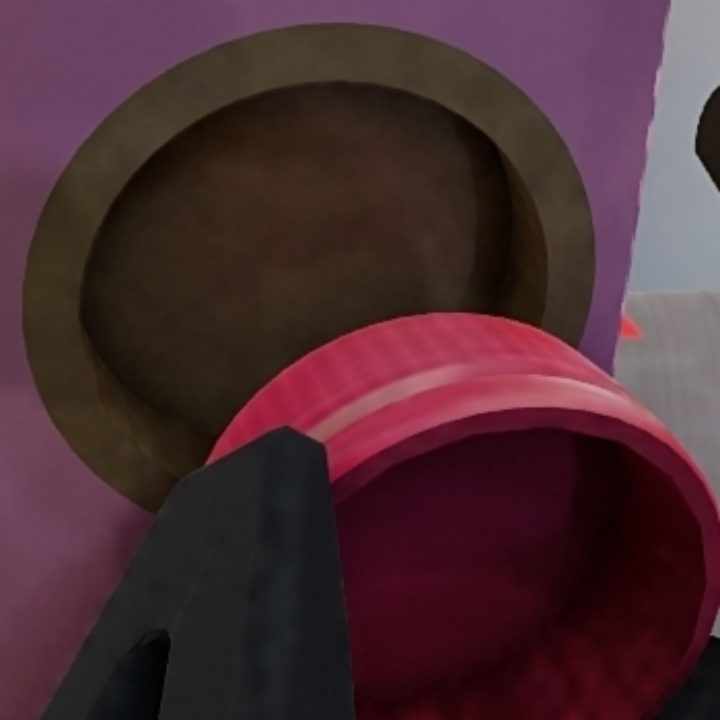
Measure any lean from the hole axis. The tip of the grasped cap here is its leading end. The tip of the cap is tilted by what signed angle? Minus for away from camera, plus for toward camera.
-2°

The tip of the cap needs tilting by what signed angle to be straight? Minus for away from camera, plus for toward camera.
+2°

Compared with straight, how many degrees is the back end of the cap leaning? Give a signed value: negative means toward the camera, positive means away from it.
-2°

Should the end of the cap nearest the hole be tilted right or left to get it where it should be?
right

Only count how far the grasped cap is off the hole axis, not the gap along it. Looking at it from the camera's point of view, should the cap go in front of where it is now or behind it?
front
